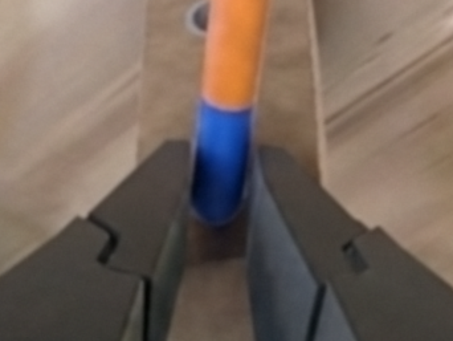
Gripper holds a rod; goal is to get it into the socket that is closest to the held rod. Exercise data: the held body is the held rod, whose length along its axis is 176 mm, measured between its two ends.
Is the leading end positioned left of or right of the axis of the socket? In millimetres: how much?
left, 1.6 mm
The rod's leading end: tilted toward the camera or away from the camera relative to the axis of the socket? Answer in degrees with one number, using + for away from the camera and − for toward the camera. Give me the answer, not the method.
-6
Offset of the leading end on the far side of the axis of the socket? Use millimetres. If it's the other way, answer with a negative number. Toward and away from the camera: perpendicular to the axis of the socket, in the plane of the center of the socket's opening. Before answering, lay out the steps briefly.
Leading end at (213, 219), socket at (217, 191)
Gap along the axis ≈ 1.2 mm
Pushed straight in, it lands at (214, 224)
Its miss has a component of 30.9 px toward the camera
Scale that way ≈ 4.54 px/mm
Offset = 30.9 / 4.54 = 6.8 mm
=> -6.8
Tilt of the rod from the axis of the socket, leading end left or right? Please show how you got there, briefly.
Leading end at (213, 219)
30 mm back along its center line: (233, 59)
If it were straight, that would be at (181, 77)
The difference has a component of 55.7 px right
At about 7.06 px/mm, that's 55.7 / 7.06 = 7.9 mm
Its tail end leans asin(7.9 / 30) = 15° that way, so its leading end points left
=> left
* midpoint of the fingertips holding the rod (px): (220, 152)
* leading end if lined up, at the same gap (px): (216, 186)
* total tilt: 16°
